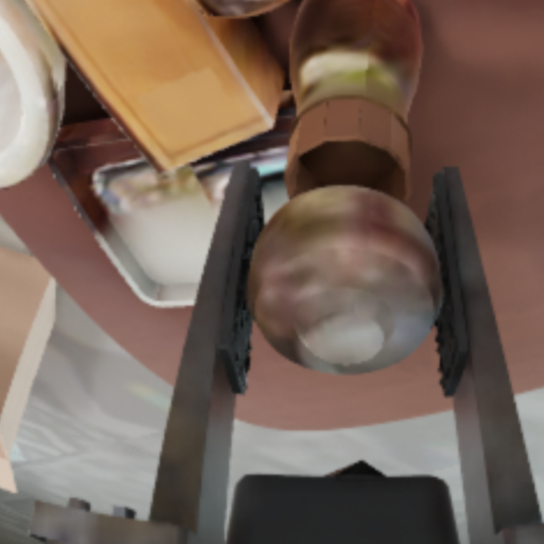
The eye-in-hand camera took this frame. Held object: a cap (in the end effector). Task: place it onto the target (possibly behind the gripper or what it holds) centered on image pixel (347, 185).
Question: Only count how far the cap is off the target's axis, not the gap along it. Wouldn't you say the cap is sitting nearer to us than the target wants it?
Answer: Yes
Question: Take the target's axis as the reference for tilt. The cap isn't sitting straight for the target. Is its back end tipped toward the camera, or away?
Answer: Toward
